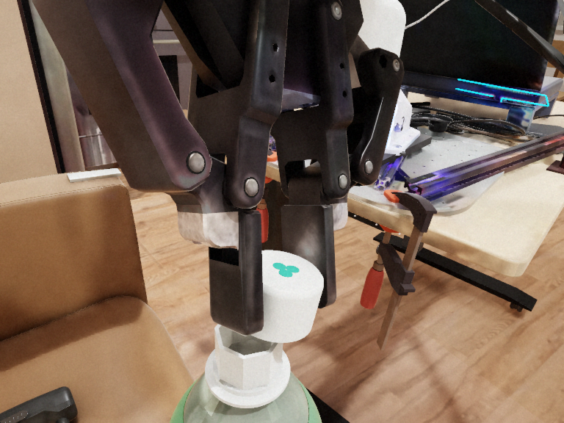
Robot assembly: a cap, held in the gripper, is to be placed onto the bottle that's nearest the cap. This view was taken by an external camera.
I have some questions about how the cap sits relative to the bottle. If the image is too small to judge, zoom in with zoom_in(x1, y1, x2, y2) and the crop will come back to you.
zoom_in(200, 233, 390, 423)
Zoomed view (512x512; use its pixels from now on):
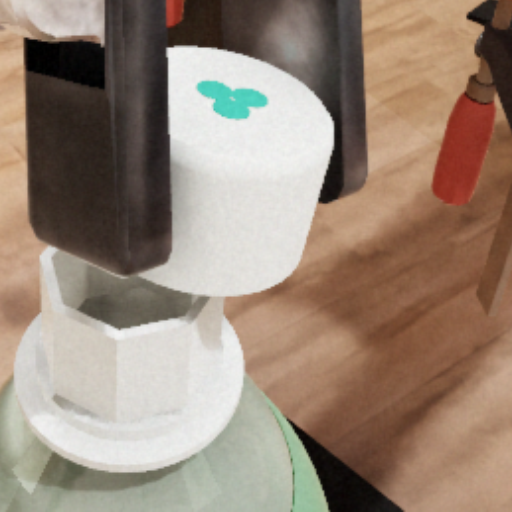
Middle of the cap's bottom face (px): (194, 220)
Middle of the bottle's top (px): (133, 264)
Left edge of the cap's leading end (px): (83, 202)
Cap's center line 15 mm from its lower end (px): (217, 124)
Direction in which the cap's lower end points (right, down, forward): [-0.21, 0.92, 0.34]
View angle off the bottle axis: 45 degrees
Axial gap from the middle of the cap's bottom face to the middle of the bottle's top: 0.004 m
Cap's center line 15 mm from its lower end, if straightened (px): (198, 131)
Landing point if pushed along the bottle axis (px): (193, 241)
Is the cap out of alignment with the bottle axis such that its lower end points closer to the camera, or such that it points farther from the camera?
Closer
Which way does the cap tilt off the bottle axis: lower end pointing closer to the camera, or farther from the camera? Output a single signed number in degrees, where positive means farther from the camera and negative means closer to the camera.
-8
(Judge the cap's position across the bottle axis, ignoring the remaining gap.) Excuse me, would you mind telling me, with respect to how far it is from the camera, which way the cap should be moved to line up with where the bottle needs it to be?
Nearer the camera
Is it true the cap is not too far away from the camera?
No
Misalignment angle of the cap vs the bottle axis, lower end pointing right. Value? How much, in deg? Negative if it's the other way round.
-10
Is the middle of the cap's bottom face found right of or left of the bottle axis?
Right
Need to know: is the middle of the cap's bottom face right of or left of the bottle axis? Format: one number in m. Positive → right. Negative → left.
0.008
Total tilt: 12 degrees
